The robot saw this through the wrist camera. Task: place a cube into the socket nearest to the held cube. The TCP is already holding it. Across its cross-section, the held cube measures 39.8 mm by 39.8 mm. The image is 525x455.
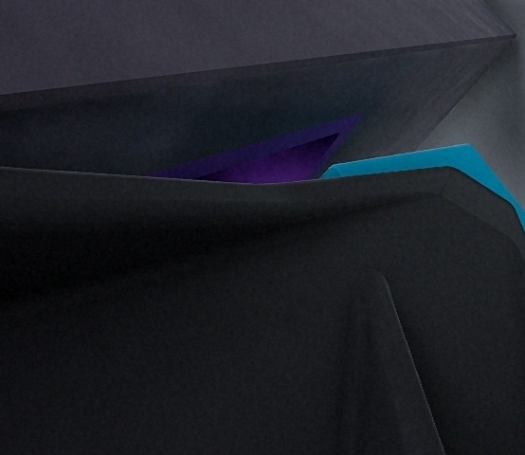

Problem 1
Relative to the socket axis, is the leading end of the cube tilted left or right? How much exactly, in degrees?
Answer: Right, 7°
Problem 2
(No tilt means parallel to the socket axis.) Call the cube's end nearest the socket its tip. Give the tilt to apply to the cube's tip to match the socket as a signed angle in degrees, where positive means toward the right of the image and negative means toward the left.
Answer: -7°
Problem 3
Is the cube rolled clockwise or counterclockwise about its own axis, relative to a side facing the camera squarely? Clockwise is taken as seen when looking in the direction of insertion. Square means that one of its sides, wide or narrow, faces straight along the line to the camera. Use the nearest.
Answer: Counterclockwise
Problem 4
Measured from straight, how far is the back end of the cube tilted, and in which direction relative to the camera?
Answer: 3°, toward the camera
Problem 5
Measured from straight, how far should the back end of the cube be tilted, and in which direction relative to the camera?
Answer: 3°, away from the camera
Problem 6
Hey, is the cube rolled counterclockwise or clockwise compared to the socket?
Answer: Clockwise
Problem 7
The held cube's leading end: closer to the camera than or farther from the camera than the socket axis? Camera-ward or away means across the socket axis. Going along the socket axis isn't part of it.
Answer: Closer
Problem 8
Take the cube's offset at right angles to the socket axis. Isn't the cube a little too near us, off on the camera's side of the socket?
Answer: Yes
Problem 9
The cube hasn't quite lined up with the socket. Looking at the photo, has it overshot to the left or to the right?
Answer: It has overshot to the right.
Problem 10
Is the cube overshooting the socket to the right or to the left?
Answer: right
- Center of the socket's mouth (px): [200, 246]
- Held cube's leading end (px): [330, 231]
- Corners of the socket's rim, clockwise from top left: [140, 196], [341, 131], [232, 273], [41, 376]
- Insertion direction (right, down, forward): [-0.67, -0.73, 0.13]
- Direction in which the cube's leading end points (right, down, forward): [-0.58, -0.79, 0.20]
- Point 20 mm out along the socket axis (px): [282, 343]
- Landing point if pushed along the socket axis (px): [280, 175]
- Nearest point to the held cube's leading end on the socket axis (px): [249, 304]
